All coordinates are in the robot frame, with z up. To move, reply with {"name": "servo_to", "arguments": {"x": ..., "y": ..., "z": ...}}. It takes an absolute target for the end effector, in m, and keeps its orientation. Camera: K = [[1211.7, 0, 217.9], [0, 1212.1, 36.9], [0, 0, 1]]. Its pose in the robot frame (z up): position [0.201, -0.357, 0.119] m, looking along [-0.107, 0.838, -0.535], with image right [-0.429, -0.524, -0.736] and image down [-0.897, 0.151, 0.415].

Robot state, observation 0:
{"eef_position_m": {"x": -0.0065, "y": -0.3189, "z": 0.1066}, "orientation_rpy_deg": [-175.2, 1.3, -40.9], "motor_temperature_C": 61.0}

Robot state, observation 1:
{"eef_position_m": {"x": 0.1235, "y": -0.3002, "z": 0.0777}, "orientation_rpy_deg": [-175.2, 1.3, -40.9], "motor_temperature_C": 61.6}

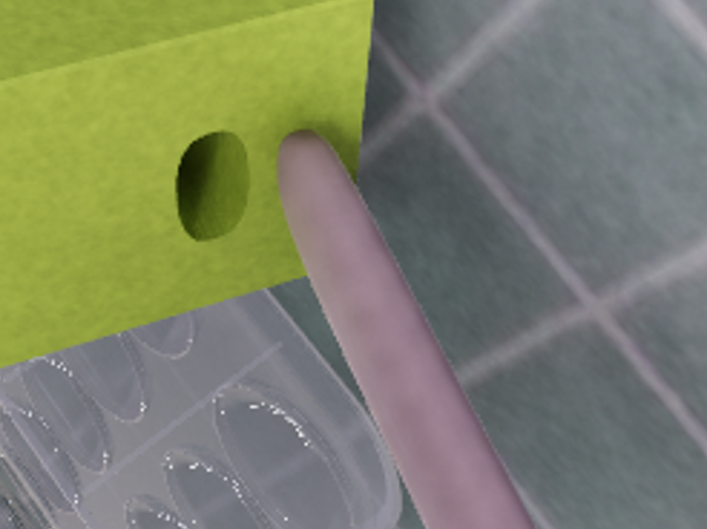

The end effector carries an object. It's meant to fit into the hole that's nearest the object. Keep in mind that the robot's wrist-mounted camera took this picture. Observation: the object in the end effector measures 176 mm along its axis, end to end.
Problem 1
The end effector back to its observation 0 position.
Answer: {"name": "servo_to", "arguments": {"x": -0.0065, "y": -0.3189, "z": 0.1066}}
